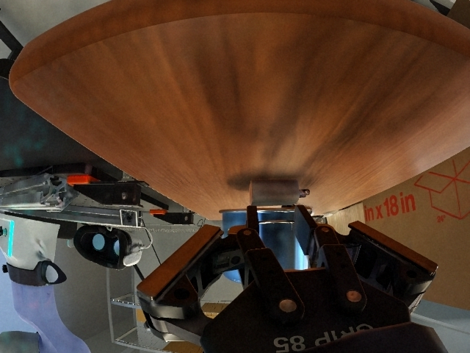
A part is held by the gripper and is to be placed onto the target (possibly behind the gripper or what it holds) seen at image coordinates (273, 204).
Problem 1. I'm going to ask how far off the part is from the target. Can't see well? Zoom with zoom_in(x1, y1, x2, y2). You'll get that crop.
zoom_in(190, 140, 330, 280)
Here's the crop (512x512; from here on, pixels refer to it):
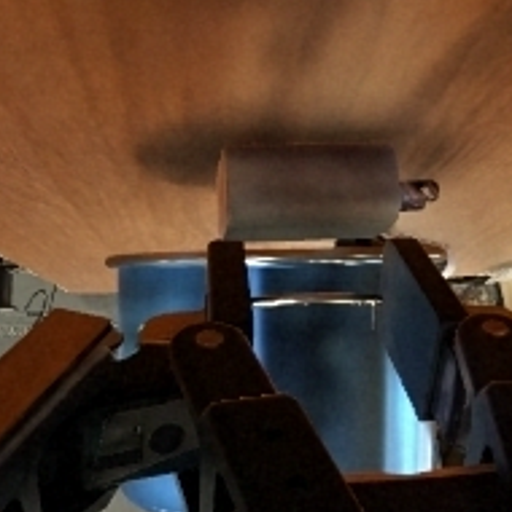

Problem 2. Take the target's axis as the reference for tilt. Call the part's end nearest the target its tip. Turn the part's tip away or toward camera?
away

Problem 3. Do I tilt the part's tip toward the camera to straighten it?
No.

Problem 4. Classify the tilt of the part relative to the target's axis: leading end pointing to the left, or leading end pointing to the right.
Right

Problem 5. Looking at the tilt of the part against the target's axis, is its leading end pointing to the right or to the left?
Right

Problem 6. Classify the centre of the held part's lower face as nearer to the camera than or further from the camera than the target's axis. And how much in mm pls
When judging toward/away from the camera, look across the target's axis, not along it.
Can't tell exactly from this view: somewhere between 1.0 mm nearer and 19.0 mm further. A closer look or another angle would help.
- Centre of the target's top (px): (305, 234)
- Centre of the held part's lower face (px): (276, 255)
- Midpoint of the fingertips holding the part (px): (309, 279)
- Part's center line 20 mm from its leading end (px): (276, 325)
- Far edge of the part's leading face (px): (279, 260)
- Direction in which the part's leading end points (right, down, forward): [0.00, -0.98, 0.19]
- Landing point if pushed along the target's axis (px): (275, 237)
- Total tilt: 6.1°
